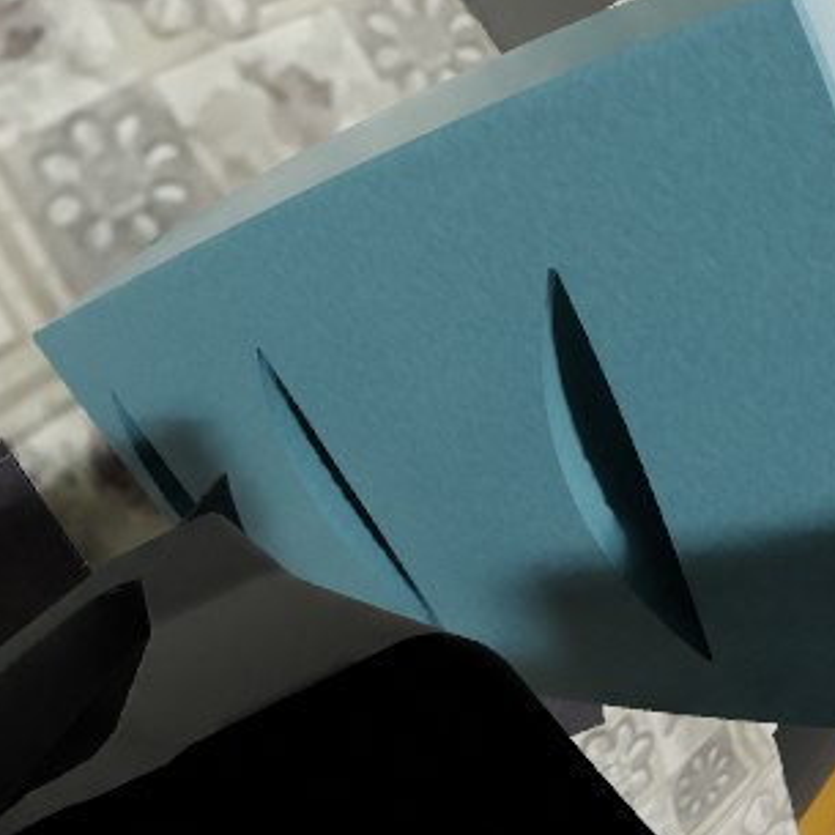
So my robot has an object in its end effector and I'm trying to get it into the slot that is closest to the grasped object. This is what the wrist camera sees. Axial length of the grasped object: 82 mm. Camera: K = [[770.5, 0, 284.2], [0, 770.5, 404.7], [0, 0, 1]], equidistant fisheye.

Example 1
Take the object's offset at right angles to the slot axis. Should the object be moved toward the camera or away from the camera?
toward the camera
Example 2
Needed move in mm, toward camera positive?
5.6 mm
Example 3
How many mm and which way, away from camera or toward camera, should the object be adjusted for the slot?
5.6 mm toward the camera.
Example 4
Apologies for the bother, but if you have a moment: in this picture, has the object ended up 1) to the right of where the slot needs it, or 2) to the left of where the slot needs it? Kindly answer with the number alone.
1
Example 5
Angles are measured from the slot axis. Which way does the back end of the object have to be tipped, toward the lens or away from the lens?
Away from the lens
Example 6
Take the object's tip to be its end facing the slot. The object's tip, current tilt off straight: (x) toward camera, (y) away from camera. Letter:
y
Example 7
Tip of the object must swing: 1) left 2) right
2
